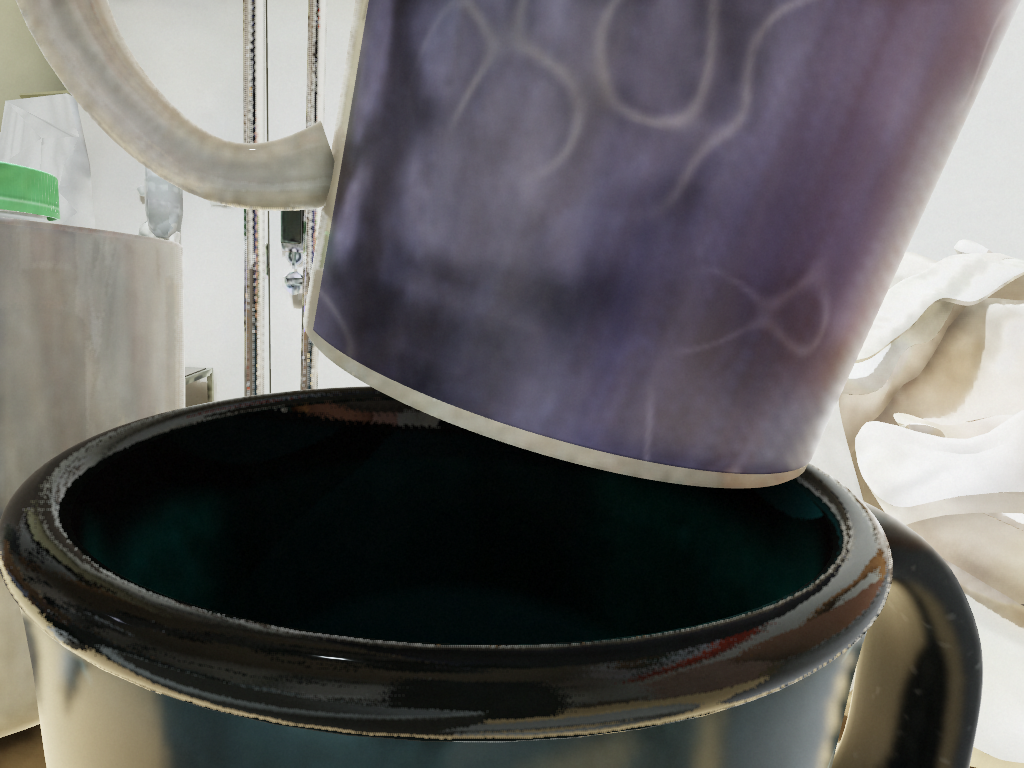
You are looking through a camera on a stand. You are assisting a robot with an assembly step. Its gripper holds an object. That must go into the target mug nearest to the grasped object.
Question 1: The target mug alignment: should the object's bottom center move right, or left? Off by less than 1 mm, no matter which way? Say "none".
left

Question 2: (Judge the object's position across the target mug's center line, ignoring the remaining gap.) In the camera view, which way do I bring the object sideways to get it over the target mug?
To the left

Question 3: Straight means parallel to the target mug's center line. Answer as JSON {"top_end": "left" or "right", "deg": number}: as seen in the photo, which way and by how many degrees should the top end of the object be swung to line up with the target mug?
{"top_end": "left", "deg": 11.7}

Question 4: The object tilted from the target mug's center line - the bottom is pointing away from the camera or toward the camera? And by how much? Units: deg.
away, 6.3°

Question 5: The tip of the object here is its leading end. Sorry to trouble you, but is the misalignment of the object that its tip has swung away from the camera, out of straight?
Yes

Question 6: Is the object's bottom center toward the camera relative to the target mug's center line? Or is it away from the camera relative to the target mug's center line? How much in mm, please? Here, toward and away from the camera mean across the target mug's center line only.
away, 7.9 mm

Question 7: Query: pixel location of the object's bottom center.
(552, 370)

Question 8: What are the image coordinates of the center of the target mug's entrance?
(476, 445)

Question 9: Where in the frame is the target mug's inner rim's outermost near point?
(416, 637)

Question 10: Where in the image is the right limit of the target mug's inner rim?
(802, 464)

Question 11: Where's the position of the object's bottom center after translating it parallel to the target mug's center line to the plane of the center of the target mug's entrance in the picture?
(548, 436)
